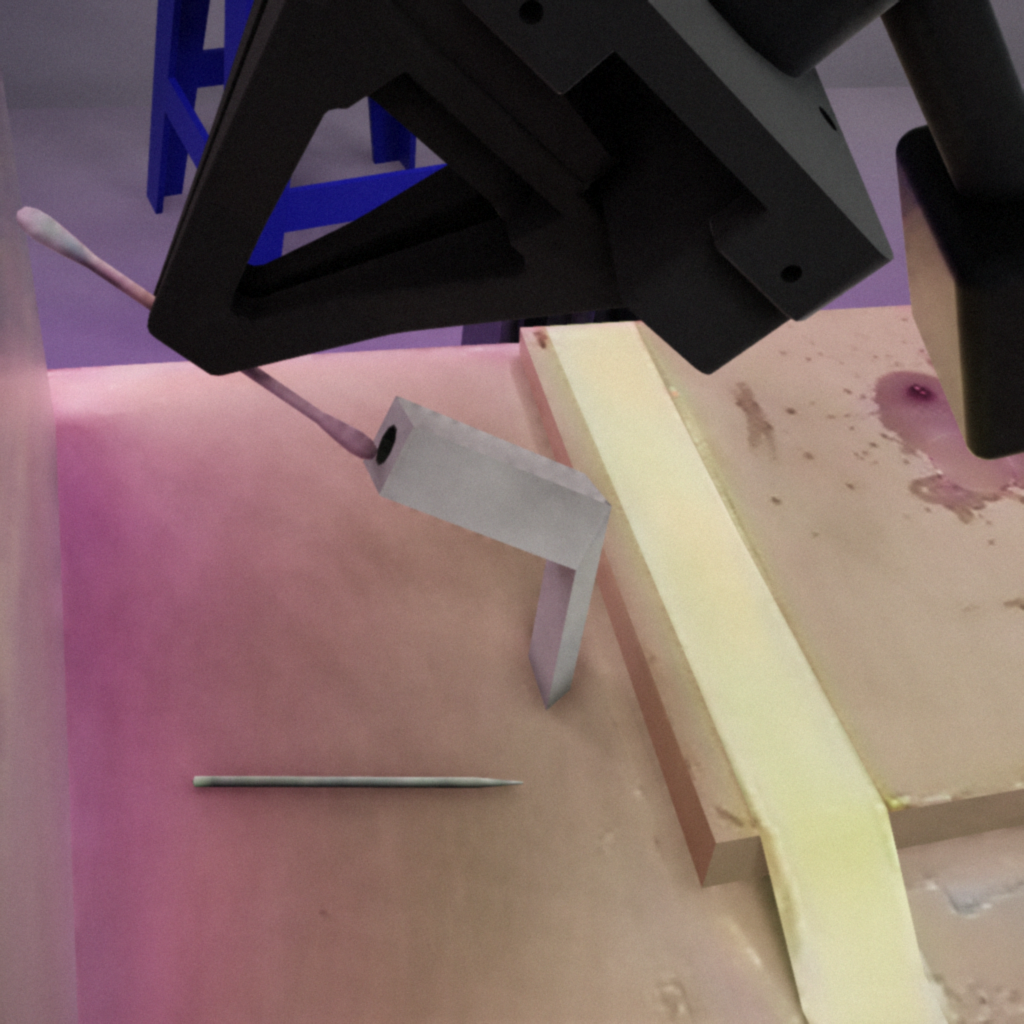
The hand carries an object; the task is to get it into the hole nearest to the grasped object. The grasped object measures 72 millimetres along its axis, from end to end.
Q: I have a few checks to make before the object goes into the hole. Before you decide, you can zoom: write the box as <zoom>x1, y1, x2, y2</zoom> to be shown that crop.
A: <zoom>200, 350, 430, 580</zoom>
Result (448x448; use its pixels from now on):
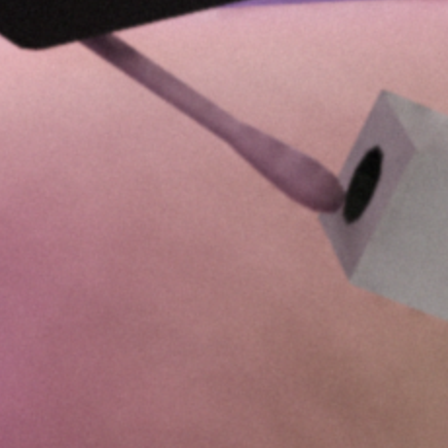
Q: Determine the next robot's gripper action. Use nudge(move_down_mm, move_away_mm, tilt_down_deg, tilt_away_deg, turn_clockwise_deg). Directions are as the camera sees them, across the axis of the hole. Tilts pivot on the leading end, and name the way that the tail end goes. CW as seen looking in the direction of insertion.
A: nudge(-2.5, -2.0, 12, 10, 0)
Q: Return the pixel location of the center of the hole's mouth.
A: [362, 184]
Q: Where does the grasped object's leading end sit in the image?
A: [340, 205]
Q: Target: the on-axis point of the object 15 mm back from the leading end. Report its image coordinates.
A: [216, 119]
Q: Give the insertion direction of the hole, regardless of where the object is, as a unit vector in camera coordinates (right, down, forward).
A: [0.85, 0.33, 0.42]
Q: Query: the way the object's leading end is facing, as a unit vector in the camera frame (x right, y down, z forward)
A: [0.68, 0.48, 0.55]
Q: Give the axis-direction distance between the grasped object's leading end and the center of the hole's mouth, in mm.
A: 0.6 mm
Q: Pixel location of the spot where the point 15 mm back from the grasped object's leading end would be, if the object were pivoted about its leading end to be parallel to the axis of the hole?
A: [190, 146]
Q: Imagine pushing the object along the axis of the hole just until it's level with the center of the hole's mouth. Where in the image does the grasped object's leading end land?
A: [346, 207]
